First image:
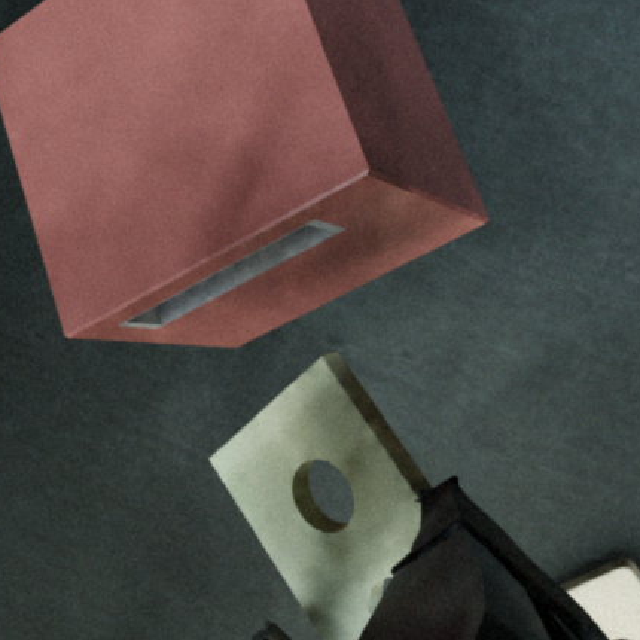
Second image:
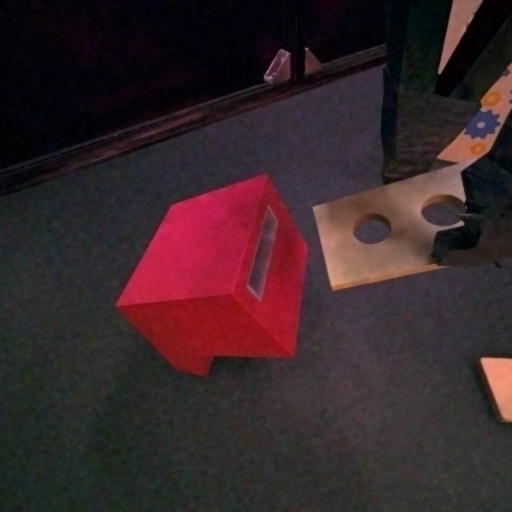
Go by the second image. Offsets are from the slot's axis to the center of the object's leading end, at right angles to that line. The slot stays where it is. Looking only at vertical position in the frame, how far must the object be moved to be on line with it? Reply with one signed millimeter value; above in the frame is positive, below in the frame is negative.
+2.3 mm
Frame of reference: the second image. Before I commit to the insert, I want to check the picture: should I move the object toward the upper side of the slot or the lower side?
Move it toward the upper side in the picture.
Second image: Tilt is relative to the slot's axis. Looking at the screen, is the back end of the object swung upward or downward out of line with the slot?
upward
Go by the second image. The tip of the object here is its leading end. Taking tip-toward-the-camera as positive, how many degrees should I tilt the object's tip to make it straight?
-14 degrees
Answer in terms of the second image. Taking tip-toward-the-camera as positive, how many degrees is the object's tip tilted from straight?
14 degrees
